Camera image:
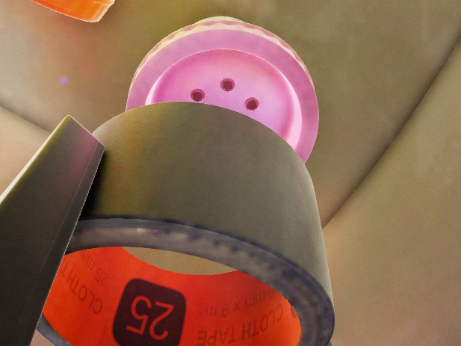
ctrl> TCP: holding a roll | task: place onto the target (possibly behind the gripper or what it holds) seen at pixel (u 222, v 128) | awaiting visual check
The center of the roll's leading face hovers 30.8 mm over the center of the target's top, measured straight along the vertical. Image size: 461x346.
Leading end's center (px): [189, 211]
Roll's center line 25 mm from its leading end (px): [164, 328]
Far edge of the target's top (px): [216, 207]
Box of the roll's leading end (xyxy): [71, 100, 314, 286]
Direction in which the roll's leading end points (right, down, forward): [0.17, -0.47, 0.87]
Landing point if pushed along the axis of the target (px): [198, 134]

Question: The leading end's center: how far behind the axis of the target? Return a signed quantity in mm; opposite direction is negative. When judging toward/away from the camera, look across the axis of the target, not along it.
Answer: 2.0

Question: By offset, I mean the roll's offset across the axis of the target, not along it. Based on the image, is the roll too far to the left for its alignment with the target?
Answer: Yes

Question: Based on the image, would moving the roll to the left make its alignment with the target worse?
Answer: Yes

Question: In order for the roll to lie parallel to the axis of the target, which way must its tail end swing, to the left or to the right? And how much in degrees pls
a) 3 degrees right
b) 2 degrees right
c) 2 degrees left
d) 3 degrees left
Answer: a

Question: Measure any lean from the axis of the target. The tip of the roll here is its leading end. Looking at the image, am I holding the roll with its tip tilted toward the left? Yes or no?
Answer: No

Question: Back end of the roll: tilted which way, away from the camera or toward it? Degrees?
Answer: Away from the camera, 4°

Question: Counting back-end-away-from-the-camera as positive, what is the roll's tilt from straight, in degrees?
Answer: 4 degrees
